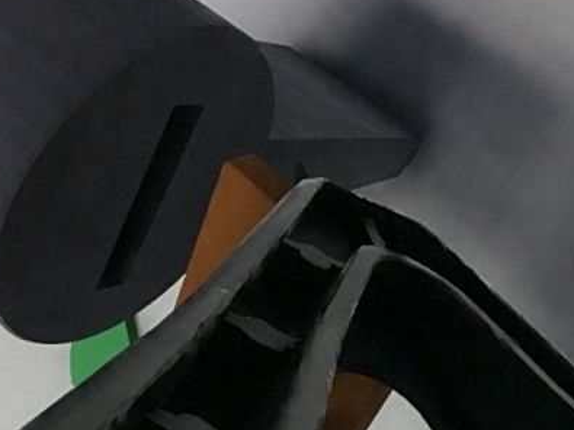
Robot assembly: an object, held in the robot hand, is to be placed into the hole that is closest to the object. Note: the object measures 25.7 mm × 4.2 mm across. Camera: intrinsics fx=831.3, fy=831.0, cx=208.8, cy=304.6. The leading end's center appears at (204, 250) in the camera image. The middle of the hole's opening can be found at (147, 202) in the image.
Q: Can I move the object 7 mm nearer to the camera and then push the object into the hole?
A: Not yet. That move goes the wrong way. Swing the object's tail end 3° toward the top of the picture and 4° further from the camera, pivoting on its leading end. Turn it 12° clockwise, as seen from its tail end. Shift the object 7 mm further from the camera. Then push it straight in.

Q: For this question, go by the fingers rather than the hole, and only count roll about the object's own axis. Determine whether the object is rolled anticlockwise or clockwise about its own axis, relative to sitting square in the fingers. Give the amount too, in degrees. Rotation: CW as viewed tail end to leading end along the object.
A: 11° anticlockwise

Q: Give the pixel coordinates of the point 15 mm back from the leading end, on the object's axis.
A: (297, 340)

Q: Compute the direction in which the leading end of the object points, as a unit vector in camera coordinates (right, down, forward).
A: [-0.64, -0.64, 0.43]

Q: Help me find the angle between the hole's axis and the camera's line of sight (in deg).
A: 60

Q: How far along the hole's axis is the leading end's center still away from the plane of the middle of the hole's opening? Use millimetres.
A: 13 mm

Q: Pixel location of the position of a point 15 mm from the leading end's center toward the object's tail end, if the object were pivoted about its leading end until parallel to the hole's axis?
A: (304, 335)

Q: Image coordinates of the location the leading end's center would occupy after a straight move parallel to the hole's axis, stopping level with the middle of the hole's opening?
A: (125, 183)
